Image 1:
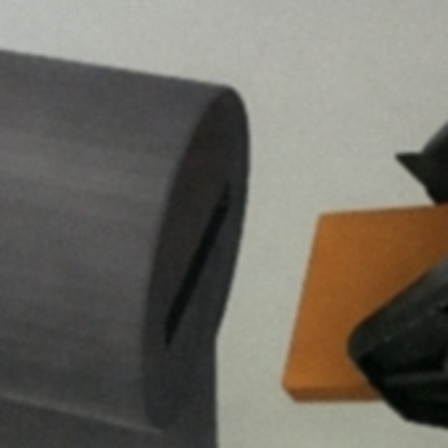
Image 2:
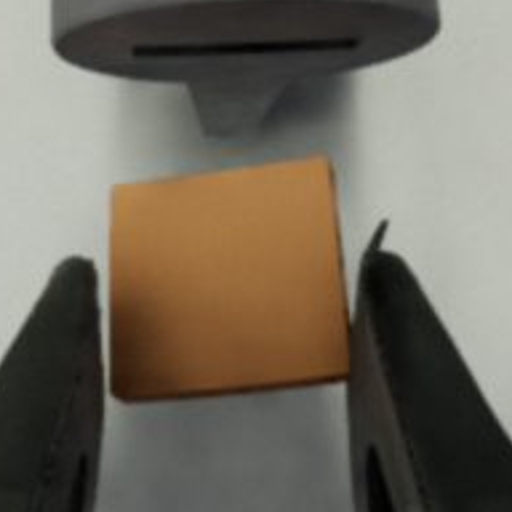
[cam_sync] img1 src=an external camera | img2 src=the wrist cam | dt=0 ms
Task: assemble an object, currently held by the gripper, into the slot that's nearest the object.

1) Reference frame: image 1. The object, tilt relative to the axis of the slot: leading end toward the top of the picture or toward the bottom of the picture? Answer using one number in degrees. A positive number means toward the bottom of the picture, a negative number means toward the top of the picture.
13.0
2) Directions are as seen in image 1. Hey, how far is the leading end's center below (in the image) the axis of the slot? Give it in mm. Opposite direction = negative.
2.9
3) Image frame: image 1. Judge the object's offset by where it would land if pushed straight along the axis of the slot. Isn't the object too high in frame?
No
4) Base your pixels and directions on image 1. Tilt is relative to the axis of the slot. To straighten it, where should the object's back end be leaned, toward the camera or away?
It should be leaned away from the camera.
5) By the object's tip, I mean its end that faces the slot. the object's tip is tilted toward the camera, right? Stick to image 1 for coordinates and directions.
no
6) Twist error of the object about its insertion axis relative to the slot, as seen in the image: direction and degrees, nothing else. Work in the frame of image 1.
counterclockwise 14.3°
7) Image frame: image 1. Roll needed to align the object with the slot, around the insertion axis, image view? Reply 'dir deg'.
cw 14.3
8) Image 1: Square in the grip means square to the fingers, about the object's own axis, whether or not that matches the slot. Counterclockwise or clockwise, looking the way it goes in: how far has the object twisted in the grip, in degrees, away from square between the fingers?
counterclockwise, 14.5 degrees
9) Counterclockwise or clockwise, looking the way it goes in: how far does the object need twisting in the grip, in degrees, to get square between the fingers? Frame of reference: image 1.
clockwise, 14.5 degrees
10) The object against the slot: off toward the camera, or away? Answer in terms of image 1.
toward the camera
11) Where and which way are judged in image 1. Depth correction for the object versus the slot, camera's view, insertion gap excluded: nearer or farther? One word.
farther
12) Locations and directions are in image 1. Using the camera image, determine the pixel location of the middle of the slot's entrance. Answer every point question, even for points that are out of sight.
[198, 262]
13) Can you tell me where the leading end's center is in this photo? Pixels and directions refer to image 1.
[305, 306]
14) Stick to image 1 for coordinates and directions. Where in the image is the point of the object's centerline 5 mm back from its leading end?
[342, 305]
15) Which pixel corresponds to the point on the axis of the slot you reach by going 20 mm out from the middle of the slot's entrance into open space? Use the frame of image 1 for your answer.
[350, 292]
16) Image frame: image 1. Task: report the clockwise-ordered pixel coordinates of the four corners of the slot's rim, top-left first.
[229, 175], [230, 205], [166, 352], [164, 322]
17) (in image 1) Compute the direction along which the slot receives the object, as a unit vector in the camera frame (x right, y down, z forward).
[-0.89, -0.22, 0.39]
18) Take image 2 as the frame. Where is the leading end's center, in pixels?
[220, 177]
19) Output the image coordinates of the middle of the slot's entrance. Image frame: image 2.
[246, 48]
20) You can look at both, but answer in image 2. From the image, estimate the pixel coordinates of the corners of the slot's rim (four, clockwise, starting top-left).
[130, 46], [363, 37], [356, 48], [133, 56]
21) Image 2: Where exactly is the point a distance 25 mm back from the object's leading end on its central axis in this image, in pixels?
[231, 385]
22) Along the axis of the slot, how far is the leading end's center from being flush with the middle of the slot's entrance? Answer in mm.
15.3 mm
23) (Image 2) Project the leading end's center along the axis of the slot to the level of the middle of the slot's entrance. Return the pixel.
[215, 49]
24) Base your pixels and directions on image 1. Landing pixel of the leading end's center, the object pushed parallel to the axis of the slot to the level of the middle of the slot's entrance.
[189, 283]
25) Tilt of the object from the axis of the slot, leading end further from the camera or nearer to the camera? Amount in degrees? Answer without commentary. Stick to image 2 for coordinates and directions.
further, 20.2°
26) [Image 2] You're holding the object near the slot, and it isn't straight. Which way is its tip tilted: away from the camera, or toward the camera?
away
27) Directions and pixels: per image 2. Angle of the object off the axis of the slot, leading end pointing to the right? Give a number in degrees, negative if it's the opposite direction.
-0.8
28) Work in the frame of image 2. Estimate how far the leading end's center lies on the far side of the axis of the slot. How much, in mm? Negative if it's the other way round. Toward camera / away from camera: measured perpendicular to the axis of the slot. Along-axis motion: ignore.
0.1
